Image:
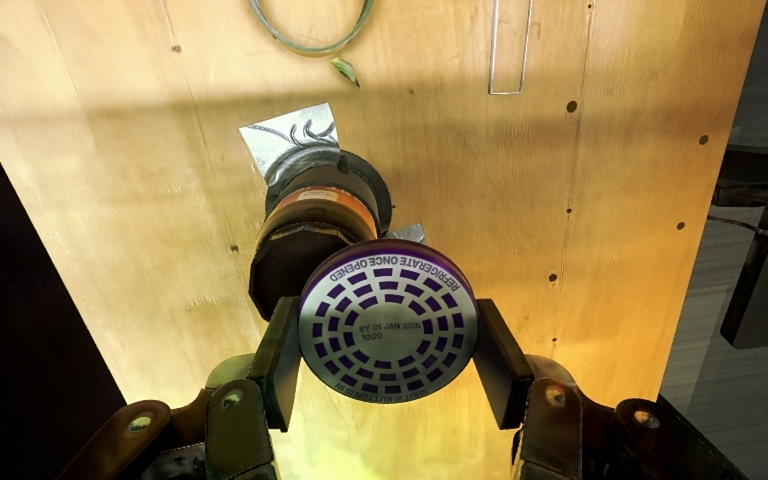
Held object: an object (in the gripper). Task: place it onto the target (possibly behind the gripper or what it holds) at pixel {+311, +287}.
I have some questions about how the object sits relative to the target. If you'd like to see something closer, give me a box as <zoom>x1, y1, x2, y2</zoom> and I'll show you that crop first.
<zoom>190, 60, 610, 480</zoom>
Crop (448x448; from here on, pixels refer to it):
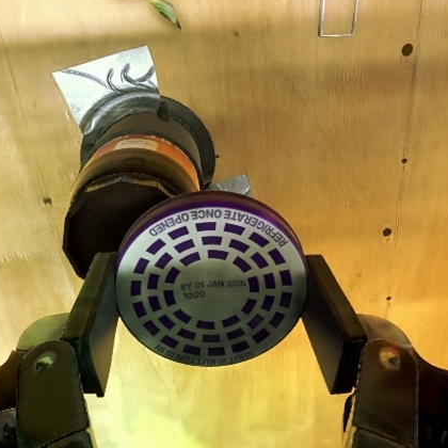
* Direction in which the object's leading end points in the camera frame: [-0.02, -0.37, 0.93]
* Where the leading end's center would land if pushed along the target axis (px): (201, 226)
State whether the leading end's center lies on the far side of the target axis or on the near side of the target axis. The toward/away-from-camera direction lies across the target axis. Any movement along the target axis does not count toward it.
Near side
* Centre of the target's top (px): (129, 242)
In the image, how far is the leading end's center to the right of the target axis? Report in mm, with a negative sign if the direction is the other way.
32
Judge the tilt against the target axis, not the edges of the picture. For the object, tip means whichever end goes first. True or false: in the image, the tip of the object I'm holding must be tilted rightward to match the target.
False
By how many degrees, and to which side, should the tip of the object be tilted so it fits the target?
4° to the left
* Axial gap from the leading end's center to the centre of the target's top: 40 mm
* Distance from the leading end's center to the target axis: 33 mm
